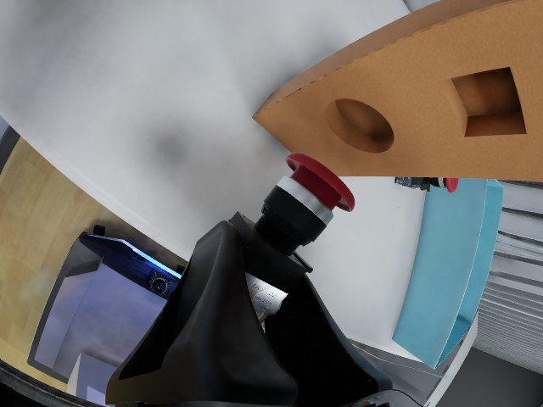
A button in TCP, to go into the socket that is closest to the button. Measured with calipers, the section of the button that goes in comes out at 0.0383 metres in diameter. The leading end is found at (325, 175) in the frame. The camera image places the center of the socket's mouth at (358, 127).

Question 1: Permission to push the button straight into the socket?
No. Tilt the button's tail end 8° to the right and 10° toward the viewer, pivoting on its leading end. Shift the button 2.2 mm to the right and 2.9 mm away from the viewer. Then slide it straight in.
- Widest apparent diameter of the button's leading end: 78 px
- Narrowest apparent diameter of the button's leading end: 17 px
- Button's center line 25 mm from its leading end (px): (290, 218)
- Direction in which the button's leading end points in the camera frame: [0.63, -0.77, -0.01]
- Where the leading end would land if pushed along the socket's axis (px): (356, 122)
